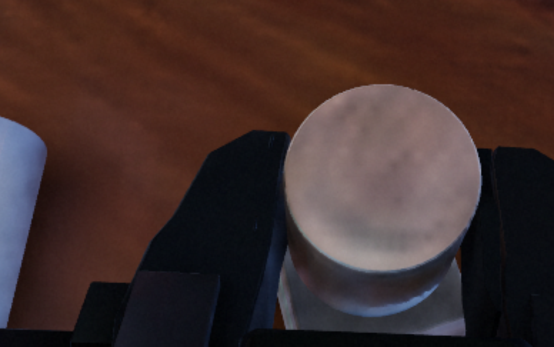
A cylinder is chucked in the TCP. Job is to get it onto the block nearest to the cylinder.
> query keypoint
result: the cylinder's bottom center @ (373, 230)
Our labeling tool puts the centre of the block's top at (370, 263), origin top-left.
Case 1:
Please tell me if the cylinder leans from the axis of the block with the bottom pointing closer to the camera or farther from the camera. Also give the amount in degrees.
5° farther
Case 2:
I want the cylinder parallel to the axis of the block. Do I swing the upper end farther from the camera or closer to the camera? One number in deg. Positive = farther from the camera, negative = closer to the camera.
5
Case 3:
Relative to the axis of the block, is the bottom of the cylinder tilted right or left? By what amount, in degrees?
1° left
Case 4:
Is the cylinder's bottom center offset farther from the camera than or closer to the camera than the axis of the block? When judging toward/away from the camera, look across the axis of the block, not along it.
Farther
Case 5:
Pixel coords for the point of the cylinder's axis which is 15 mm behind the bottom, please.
(378, 203)
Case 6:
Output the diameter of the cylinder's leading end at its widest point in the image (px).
170
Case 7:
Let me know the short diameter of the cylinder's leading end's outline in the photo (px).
165
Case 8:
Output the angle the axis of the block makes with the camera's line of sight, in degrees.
20
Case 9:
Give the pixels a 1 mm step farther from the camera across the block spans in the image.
5.2
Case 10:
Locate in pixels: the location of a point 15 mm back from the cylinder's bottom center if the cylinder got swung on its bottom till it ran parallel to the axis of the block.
(377, 195)
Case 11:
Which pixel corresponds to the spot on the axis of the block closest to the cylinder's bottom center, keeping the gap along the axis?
(373, 241)
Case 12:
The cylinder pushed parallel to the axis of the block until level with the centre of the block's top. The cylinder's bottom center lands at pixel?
(371, 253)
